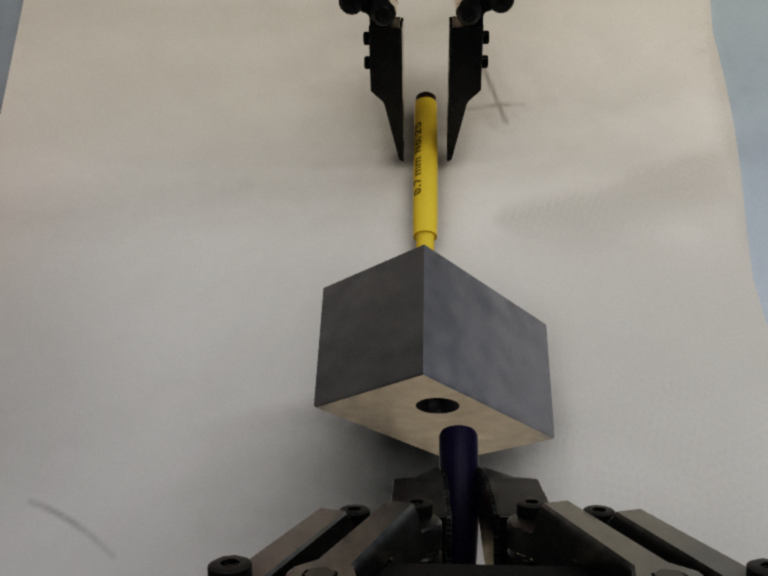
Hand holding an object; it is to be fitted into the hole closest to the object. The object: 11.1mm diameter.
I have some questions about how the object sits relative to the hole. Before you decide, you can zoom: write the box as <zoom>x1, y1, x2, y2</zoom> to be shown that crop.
<zoom>320, 326, 570, 576</zoom>
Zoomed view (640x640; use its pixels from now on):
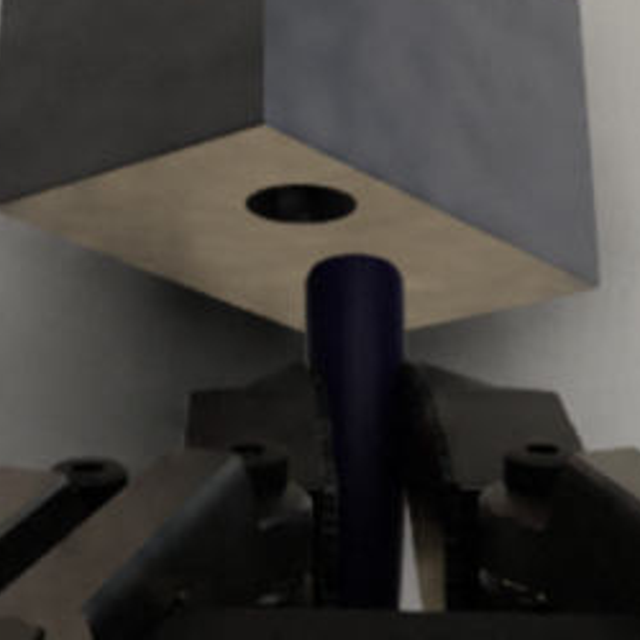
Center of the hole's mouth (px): [301, 204]
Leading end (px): [354, 274]
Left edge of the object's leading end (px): [305, 274]
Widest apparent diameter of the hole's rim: 111 px
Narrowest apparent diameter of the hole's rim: 40 px
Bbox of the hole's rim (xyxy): [245, 184, 356, 224]
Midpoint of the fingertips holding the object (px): [355, 383]
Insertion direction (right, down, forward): [0.03, -0.87, 0.49]
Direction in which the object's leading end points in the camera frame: [0.04, -0.80, 0.60]
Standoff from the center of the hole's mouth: 9.7 mm
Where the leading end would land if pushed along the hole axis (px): [353, 193]
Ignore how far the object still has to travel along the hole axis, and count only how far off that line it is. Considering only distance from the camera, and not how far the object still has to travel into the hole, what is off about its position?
It is too close to the camera
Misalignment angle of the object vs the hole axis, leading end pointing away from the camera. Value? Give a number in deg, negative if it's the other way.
8
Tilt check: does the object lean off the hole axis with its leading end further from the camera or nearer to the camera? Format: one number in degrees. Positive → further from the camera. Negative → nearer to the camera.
8
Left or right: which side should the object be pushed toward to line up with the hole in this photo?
left
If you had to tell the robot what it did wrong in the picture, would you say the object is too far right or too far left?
I'd say it's too far right.
